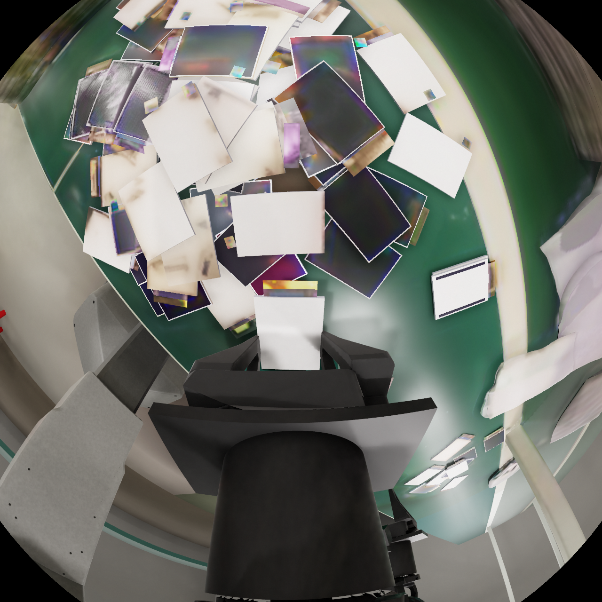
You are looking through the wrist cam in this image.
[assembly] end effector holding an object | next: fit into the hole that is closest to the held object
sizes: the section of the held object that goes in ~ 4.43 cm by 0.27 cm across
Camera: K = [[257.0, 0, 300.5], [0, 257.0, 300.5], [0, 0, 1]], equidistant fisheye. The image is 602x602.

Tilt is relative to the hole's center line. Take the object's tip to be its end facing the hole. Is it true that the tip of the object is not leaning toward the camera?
No
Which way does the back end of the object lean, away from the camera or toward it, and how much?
Away from the camera, 11 degrees.
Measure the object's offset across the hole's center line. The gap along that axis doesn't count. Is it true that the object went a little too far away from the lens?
No
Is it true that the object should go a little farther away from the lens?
Yes
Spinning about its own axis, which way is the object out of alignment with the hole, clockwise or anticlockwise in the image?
It's out clockwise.
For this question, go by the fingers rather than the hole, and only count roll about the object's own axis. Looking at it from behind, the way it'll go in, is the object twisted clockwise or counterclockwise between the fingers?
clockwise
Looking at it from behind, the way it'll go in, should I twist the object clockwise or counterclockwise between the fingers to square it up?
counterclockwise
